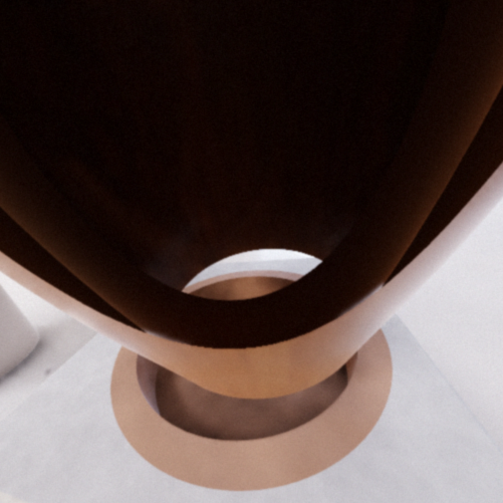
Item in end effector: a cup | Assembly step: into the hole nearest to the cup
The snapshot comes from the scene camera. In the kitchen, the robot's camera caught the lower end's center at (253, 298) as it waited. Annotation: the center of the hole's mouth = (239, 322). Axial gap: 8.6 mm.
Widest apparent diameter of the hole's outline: 222 px
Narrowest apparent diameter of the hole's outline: 161 px
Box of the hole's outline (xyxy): [137, 276, 357, 440]
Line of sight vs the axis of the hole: 50°
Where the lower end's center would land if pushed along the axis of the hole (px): (255, 317)
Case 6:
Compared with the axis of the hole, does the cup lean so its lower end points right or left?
Right
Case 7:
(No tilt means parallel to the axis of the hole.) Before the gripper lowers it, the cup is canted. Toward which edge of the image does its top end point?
Left
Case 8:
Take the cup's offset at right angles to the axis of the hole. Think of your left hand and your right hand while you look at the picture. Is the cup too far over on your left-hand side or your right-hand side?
It's too far over on the right-hand side.
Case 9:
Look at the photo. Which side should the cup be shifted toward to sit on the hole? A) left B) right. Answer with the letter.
A
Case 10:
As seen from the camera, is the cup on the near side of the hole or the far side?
far
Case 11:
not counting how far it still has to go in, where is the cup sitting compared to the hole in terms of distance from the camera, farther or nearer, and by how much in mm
farther, 1.9 mm
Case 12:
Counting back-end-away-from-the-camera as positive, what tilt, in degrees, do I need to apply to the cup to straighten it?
11 degrees
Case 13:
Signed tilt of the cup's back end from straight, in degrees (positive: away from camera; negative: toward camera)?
-11°
